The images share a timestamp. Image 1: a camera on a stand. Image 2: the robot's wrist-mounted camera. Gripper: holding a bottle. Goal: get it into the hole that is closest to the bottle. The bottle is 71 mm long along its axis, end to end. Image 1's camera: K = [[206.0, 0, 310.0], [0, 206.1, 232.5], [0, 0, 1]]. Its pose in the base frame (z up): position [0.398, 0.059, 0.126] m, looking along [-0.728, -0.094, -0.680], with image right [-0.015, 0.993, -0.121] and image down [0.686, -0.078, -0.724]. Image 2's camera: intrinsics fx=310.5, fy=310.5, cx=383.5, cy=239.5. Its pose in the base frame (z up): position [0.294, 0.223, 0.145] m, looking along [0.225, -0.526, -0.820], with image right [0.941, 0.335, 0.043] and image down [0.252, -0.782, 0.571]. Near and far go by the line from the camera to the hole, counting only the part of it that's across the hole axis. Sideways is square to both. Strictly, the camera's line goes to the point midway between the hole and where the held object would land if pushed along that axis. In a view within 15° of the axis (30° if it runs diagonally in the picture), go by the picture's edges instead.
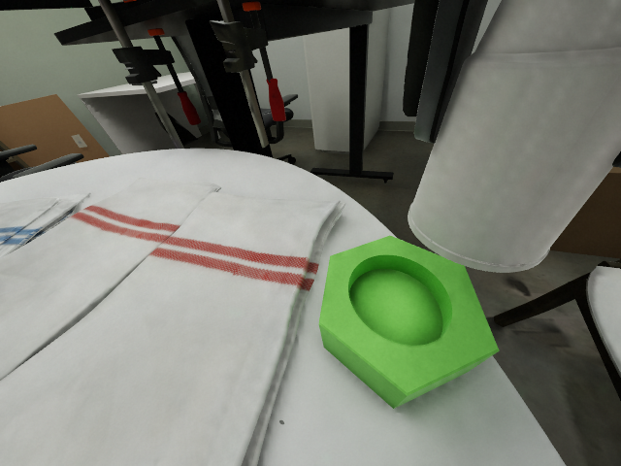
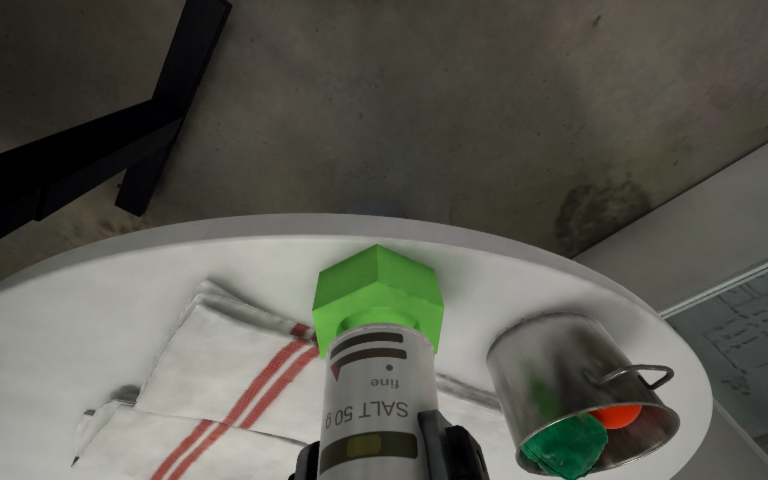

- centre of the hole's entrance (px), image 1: [396, 292]
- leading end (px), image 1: [468, 226]
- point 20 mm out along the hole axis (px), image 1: [404, 267]
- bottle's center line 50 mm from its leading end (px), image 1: [550, 67]
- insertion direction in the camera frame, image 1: [0.12, 0.72, 0.68]
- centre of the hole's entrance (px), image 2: [379, 334]
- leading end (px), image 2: [380, 355]
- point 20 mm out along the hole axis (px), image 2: [380, 367]
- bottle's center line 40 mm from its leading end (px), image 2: [383, 464]
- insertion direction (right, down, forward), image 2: [-0.04, -0.57, 0.82]
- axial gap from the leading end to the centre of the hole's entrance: 32.1 mm
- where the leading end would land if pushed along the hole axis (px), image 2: [378, 301]
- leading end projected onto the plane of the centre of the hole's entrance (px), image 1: [442, 273]

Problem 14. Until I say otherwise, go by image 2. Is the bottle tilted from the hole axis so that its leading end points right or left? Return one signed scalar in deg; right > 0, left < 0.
1

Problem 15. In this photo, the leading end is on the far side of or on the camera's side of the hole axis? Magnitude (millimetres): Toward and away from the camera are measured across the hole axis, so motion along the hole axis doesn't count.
camera's side, 26.9 mm

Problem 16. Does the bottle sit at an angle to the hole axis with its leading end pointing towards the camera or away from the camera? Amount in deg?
0°

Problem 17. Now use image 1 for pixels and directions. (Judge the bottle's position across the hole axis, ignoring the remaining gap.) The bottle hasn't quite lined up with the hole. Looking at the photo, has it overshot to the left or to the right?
It has overshot to the right.

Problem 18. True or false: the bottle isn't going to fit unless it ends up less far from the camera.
True

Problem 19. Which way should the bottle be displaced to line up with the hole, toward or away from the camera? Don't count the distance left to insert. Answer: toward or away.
toward
